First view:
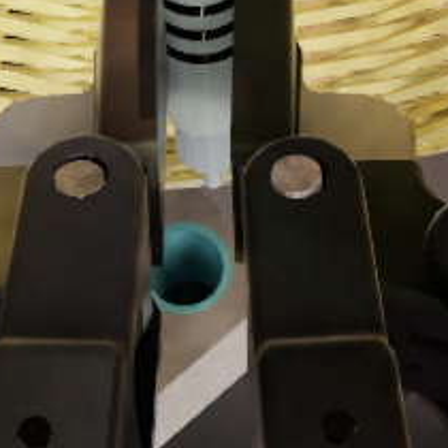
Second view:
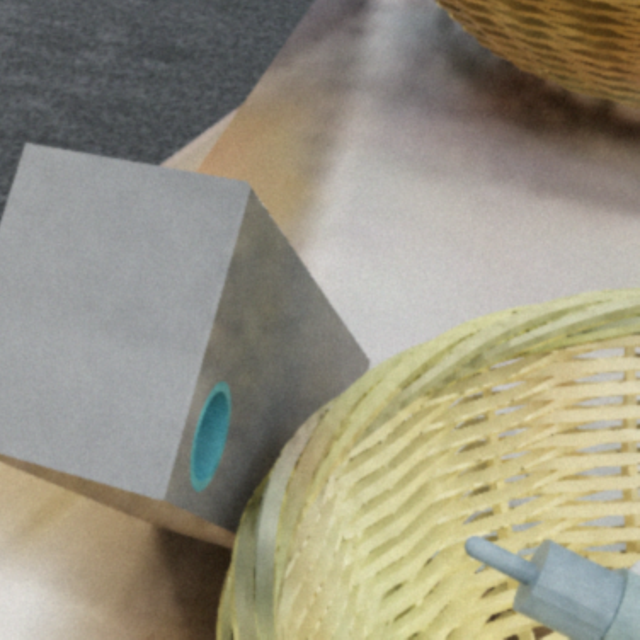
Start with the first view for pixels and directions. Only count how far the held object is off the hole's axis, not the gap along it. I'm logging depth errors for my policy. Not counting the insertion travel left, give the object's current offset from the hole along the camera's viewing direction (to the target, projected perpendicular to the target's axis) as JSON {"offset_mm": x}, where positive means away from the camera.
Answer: {"offset_mm": 0.6}

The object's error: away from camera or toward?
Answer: Away from the camera.

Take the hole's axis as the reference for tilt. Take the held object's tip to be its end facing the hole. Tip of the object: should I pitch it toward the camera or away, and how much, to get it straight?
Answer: Away, 19°

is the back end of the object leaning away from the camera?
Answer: yes

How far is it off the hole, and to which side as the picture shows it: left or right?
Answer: 5.3 mm to the right

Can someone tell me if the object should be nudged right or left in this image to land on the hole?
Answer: It should be nudged left.
